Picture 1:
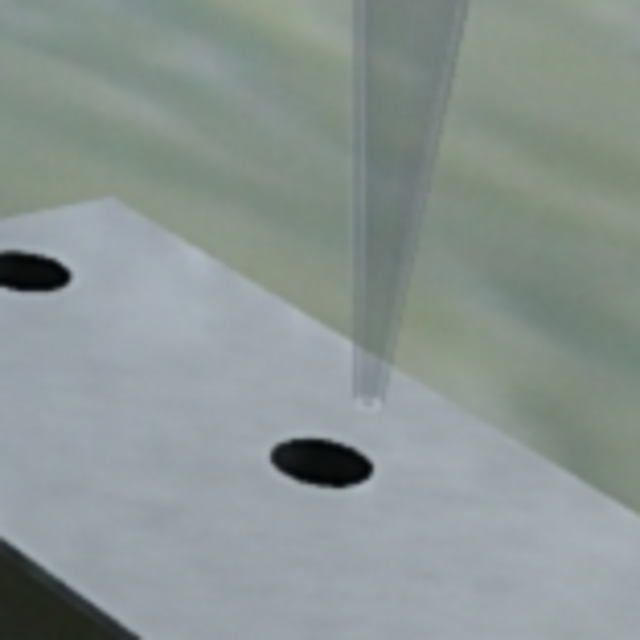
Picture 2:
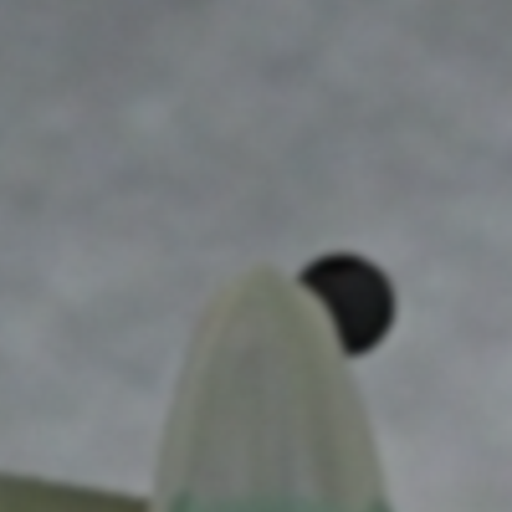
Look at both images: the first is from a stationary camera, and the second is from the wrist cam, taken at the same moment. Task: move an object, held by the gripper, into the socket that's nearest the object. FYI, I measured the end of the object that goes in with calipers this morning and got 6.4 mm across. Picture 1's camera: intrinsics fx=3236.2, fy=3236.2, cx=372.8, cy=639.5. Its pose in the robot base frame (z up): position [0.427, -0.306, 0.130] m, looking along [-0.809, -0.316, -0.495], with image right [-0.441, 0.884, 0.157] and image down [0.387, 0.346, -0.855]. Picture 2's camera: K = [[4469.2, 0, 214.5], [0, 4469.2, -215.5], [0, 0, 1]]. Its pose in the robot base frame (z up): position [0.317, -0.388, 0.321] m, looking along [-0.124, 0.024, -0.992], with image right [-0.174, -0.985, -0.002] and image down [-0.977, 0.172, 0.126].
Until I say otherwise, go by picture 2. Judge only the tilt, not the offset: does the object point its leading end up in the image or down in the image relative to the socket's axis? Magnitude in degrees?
Down, 7 degrees

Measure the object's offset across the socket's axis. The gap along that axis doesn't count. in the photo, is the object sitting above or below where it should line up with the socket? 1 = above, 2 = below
1

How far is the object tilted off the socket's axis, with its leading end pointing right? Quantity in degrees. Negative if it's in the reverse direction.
0
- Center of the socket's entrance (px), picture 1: [321, 462]
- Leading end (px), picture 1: [367, 404]
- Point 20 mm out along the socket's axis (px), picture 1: [367, 191]
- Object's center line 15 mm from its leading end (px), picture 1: [389, 200]
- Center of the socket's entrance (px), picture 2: [342, 305]
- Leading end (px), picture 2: [263, 276]
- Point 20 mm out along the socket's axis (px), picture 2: [350, 383]
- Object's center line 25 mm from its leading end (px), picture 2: [264, 324]
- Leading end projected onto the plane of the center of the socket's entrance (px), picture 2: [262, 248]
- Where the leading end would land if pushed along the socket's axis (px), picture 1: [349, 509]
